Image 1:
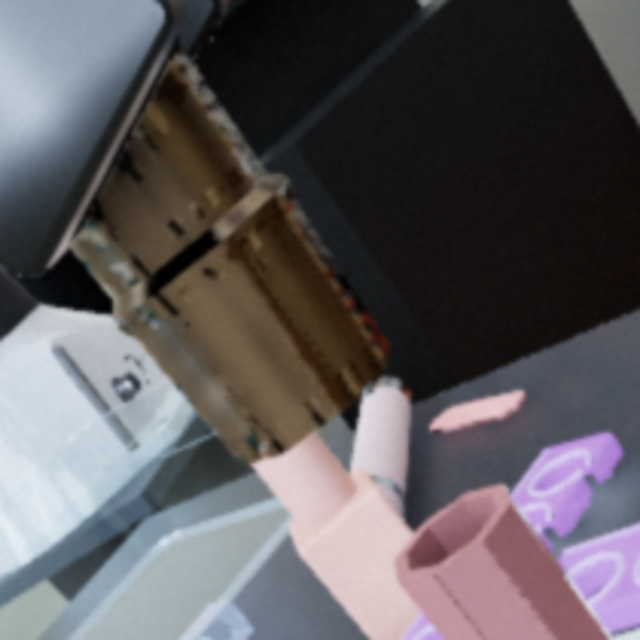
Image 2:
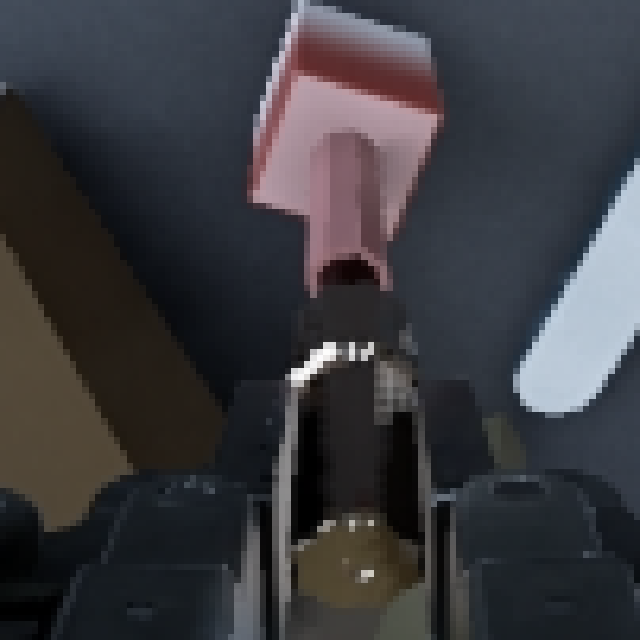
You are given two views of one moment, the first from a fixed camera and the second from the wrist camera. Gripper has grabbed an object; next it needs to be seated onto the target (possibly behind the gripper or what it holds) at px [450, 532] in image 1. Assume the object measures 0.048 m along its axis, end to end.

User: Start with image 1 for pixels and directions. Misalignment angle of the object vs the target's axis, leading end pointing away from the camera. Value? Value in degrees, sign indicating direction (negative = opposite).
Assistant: 0

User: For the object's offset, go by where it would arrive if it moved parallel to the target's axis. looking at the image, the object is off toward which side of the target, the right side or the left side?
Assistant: the left side

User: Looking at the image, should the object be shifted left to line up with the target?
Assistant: No

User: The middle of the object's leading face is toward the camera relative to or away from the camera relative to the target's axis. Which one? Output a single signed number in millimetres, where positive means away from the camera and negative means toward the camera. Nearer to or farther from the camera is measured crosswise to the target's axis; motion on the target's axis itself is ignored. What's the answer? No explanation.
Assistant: 1.1
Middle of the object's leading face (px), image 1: (316, 404)
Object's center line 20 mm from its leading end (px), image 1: (167, 205)
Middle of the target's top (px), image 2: (348, 283)
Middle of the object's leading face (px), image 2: (353, 327)
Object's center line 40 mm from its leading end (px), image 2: (357, 521)
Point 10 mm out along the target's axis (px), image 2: (349, 318)
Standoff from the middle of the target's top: 16.8 mm
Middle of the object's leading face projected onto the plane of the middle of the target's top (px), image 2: (351, 267)
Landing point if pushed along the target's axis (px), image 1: (425, 546)
